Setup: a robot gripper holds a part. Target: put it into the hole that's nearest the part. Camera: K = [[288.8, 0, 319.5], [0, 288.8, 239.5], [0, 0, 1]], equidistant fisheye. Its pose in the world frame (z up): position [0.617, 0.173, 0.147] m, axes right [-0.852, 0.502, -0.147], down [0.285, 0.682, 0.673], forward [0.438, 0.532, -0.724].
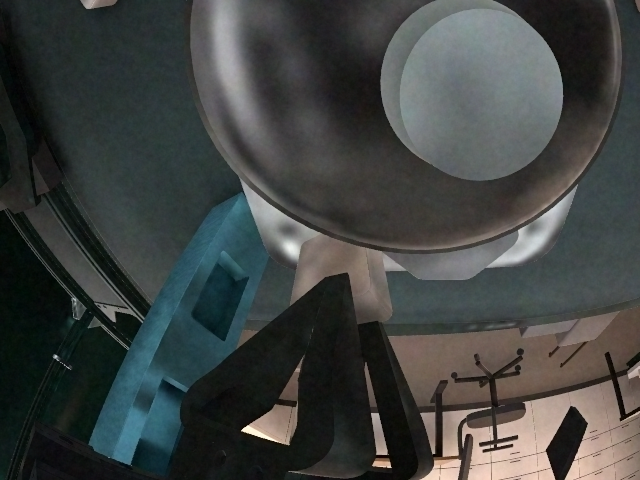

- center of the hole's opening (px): (222, 294)
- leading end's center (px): (307, 286)
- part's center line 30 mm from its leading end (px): (364, 267)
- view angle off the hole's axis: 42.5°
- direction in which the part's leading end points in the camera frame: [-0.83, 0.34, 0.43]
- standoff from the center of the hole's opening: 44.6 mm
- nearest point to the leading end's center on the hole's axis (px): (289, 276)
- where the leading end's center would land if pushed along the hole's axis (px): (241, 302)
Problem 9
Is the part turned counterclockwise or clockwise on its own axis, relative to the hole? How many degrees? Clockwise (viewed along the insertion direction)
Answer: counterclockwise, 2.4°
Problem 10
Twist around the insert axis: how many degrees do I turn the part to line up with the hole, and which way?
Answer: 2.4°, clockwise
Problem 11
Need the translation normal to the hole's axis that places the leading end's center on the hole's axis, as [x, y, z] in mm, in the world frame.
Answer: [0.0, -13.4, 4.3]
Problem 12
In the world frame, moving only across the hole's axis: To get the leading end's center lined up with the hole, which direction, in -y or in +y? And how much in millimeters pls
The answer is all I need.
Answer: -y, 13.4 mm
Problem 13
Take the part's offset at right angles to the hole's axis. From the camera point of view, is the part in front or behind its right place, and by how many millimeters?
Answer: Behind, 12.4 mm
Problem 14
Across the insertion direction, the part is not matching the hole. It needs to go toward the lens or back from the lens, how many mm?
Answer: Toward the lens, 12.4 mm.
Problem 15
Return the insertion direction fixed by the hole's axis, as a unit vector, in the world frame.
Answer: [1.00, 0.00, 0.00]
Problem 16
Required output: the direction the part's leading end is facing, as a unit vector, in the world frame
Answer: [1.00, 0.05, 0.04]
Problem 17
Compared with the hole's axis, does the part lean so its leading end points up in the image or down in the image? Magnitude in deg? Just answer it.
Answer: down, 3.6°
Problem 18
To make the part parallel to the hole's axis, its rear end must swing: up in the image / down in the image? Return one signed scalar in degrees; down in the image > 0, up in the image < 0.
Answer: +3.6
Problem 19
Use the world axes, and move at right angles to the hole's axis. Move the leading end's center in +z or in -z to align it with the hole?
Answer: +z
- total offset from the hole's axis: 14.0 mm
